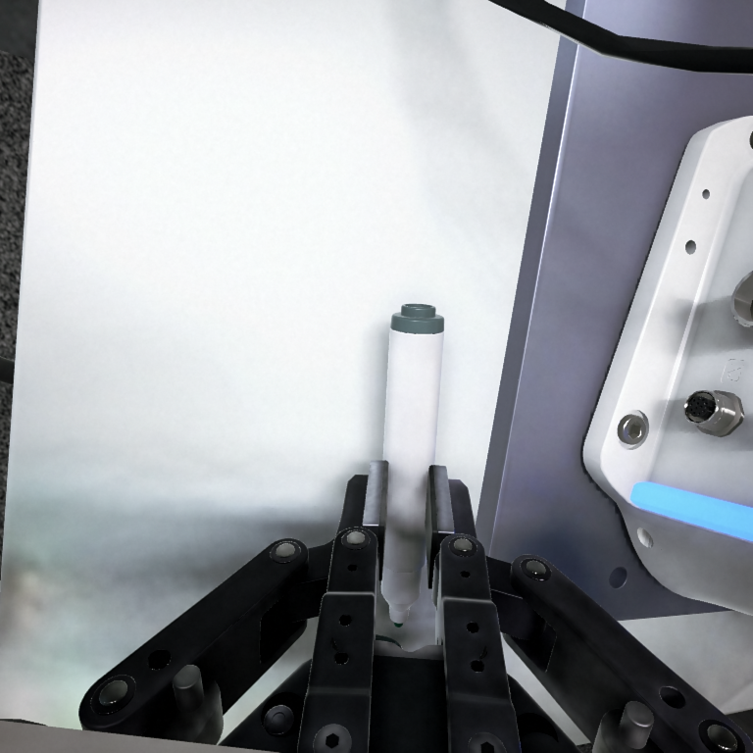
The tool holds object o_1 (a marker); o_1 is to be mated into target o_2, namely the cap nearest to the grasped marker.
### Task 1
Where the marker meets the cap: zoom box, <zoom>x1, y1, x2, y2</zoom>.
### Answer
<zoom>330, 540, 460, 670</zoom>
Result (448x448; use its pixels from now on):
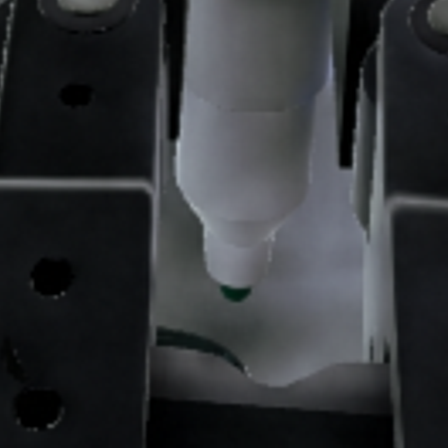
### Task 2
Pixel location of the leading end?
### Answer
[235, 296]
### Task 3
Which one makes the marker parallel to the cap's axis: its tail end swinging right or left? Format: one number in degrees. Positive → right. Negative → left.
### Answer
4
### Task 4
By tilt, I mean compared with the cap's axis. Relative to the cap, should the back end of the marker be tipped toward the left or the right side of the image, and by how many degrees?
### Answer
Toward the right side, 4 degrees
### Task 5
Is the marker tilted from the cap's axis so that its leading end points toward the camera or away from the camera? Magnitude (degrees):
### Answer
11° away
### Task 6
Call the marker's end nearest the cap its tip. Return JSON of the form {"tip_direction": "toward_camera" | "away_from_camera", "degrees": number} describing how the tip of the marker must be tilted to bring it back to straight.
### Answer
{"tip_direction": "toward_camera", "degrees": 11}
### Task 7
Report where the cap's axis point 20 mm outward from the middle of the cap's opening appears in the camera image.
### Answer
[199, 205]
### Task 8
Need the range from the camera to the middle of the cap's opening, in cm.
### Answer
23.2 cm
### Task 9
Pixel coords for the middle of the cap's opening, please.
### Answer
[177, 371]
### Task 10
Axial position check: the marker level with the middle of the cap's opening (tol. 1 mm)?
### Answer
no
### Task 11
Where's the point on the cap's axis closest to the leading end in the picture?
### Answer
[188, 289]
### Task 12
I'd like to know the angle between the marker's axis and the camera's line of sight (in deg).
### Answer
49
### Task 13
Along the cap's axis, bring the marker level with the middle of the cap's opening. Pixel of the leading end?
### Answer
[223, 379]
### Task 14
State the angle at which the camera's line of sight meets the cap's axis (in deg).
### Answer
58
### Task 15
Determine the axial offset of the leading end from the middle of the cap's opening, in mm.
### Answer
9.9
